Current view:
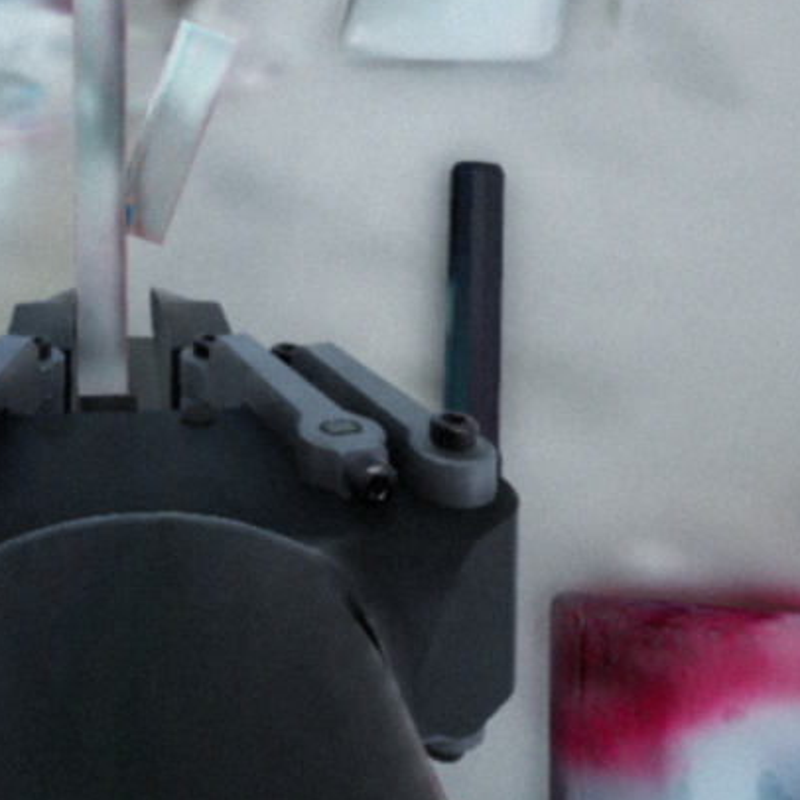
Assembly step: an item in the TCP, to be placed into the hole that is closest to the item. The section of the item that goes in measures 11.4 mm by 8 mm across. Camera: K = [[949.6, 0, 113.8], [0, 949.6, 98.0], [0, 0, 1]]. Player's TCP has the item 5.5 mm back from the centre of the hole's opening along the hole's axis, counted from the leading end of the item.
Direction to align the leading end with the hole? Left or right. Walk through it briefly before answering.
Leading end at (101, 387), hole at (109, 407)
Gap along the axis ≈ 5.5 mm
Pushed straight in, it lands at (100, 408)
Its miss has a component of 8.2 px left
Scale that way ≈ 4.35 px/mm
Offset = 8.2 / 4.35 = 1.9 mm
Answer: Right

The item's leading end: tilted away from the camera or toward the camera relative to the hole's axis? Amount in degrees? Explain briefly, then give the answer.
Leading end at (101, 387)
50 mm back along its center line: (95, 174)
If it were straight, that would be at (111, 179)
The difference has a component of 5.1 px away from the camera
At about 1.5 px/mm, that's 5.1 / 1.5 = 3.4 mm
Its tail end leans asin(3.4 / 50) = 4° that way, so its leading end points toward the camera
Answer: 4° toward

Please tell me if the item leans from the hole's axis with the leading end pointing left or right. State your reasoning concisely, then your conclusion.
Leading end at (101, 387)
50 mm back along its center line: (95, 174)
If it were straight, that would be at (111, 179)
The difference has a component of 16.4 px left
At about 4.6 px/mm, that's 16.4 / 4.6 = 3.6 mm
Its tail end leans asin(3.6 / 50) = 4° that way, so its leading end points right
Answer: Right
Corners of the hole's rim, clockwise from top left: (80, 395), (136, 396), (139, 420), (80, 419)
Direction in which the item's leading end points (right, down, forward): [0.02, 0.98, 0.18]
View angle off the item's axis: 63°
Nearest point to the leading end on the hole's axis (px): (110, 386)
